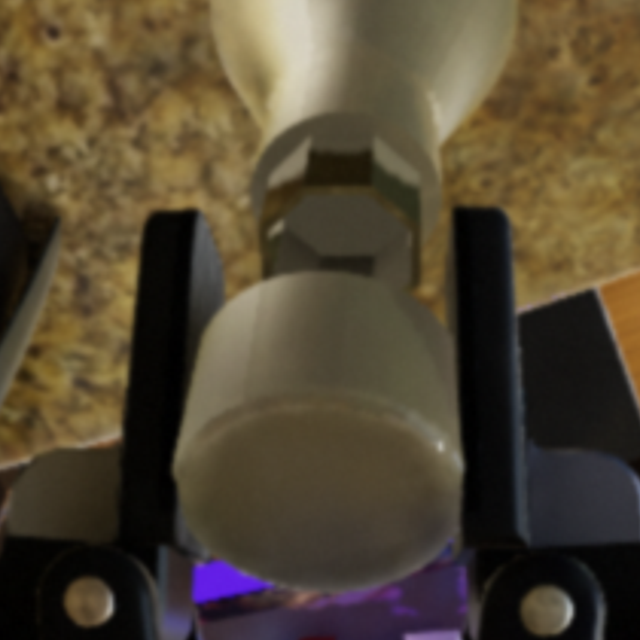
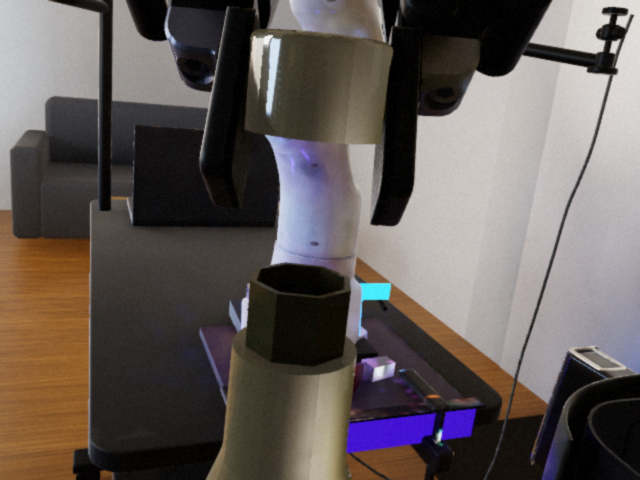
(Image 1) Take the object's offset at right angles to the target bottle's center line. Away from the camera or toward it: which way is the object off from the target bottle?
toward
